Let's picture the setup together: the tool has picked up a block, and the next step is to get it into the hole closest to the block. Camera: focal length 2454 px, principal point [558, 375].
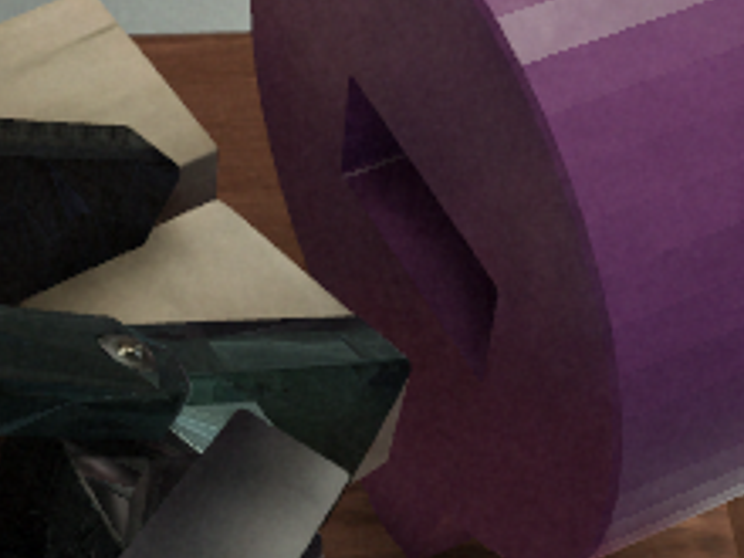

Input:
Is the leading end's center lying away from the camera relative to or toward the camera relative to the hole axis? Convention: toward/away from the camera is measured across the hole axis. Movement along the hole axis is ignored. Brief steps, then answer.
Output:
Leading end at [305, 327], hole at [415, 227]
Gap along the axis ≈ 13.4 mm
Pushed straight in, it lands at [418, 284]
Its miss has a component of 17.8 px away from the camera
Scale that way ≈ 3.38 px/mm
Offset = 17.8 / 3.38 = 5.3 mm
Answer: Away
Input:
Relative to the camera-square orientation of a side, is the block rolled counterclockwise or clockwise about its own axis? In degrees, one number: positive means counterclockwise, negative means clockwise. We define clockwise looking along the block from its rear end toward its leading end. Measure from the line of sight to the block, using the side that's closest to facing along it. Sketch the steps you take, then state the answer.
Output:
Across its leading end, its midline runs from [210, 245] to [403, 414]
Square to the camera, that would run from [236, 201] to [373, 453]
So it's rolled about 33° counterclockwise
Answer: 33
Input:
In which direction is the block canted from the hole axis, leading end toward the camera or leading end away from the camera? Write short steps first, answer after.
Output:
If it were straight, the block would be seen about 72° from end-on
It's seen about 56° from end-on
Its rear end leans 72 - 56 = 16° toward the camera, so its leading end points away from the camera
Answer: Away
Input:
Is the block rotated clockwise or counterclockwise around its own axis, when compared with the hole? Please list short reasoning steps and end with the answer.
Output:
Across its leading end, its midline runs from [210, 245] to [403, 414]
Matched to the hole, that would run from [212, 238] to [401, 420]
So it's rolled about 4° counterclockwise
Answer: Counterclockwise
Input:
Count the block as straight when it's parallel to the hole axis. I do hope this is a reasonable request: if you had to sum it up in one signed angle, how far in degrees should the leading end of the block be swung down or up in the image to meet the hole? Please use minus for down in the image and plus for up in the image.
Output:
-6°
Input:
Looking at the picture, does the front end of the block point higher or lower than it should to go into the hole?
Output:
higher
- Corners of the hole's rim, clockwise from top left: [349, 71], [499, 289], [482, 385], [340, 173]
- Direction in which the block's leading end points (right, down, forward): [0.67, -0.41, 0.62]
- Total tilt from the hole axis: 18 degrees
